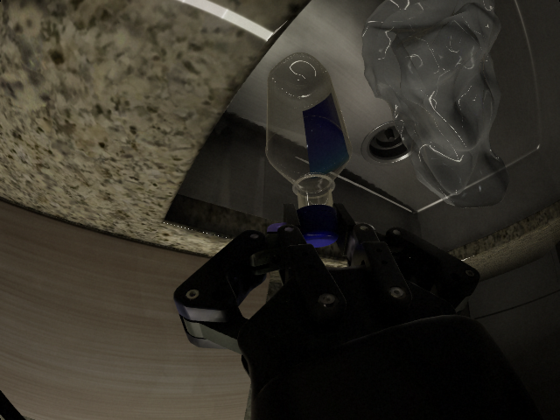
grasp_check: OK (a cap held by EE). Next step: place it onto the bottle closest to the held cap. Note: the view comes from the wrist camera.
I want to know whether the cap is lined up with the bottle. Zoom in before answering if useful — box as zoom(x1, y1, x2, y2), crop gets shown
zoom(250, 180, 350, 280)
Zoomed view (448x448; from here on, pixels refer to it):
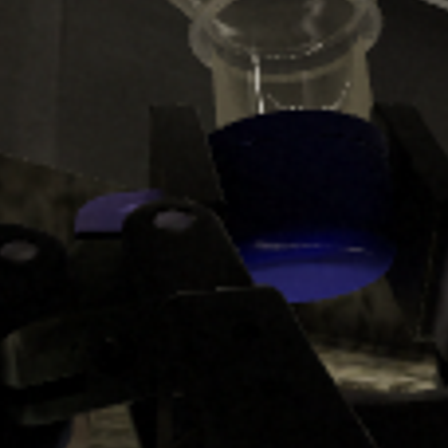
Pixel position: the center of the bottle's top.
(297, 143)
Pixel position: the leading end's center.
(289, 154)
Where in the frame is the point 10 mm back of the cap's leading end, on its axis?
(295, 214)
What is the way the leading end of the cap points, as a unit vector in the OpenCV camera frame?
[-0.03, -0.89, 0.45]
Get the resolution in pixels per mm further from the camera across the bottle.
2.8
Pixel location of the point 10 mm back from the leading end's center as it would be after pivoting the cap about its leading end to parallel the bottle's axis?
(294, 214)
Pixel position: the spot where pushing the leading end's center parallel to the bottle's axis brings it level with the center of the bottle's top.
(286, 129)
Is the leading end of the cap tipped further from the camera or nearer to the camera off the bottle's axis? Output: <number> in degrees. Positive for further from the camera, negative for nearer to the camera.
-1
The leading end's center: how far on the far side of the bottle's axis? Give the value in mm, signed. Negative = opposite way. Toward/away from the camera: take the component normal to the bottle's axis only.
-5
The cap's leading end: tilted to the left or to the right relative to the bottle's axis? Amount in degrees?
0°
